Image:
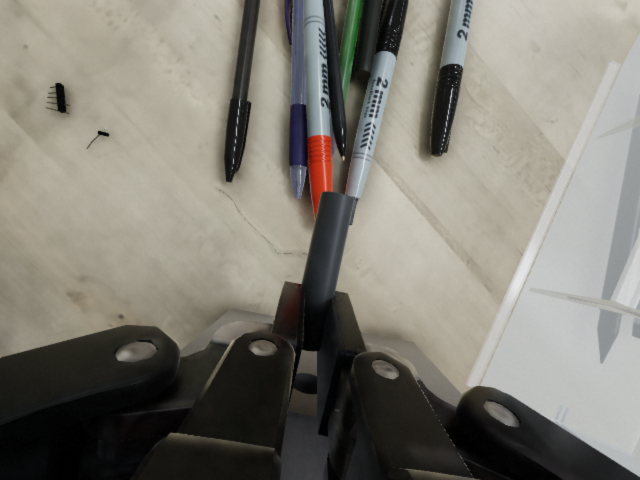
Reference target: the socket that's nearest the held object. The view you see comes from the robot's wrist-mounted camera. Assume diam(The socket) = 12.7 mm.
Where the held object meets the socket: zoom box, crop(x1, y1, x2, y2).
crop(180, 200, 450, 470)
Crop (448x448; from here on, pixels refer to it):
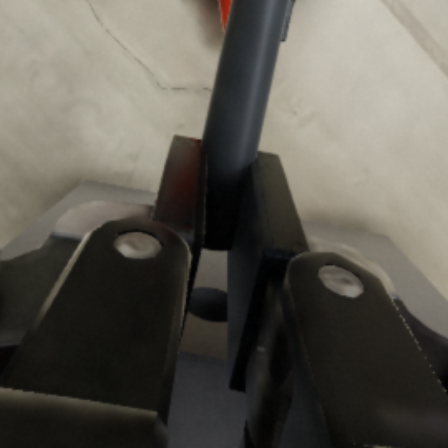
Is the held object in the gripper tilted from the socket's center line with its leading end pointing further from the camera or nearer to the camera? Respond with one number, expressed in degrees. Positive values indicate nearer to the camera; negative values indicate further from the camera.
1
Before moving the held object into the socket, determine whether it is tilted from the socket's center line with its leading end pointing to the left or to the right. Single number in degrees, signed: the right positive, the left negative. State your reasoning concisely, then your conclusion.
Leading end at (209, 238)
30 mm back along its center line: (241, 90)
If it were straight, that would be at (237, 89)
The difference has a component of 3.5 px to the right
At about 5.07 px/mm, that's 3.5 / 5.07 = 0.7 mm
Its rear end leans asin(0.7 / 30) = 1° that way, so its leading end points to the left
Answer: -1
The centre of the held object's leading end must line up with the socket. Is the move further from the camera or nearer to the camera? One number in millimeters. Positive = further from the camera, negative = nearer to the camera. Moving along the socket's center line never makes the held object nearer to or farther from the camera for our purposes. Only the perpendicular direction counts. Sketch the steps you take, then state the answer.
Leading end at (209, 238), socket at (211, 303)
Gap along the axis ≈ 15.3 mm
Pushed straight in, it lands at (195, 314)
Its miss has a component of 14.1 px nearer to the camera
Scale that way ≈ 2.75 px/mm
Offset = 14.1 / 2.75 = 5.1 mm
Answer: 5.1
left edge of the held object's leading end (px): (181, 232)
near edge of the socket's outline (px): (209, 321)
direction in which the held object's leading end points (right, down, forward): [-0.21, 0.98, 0.00]
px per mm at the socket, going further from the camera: 2.6
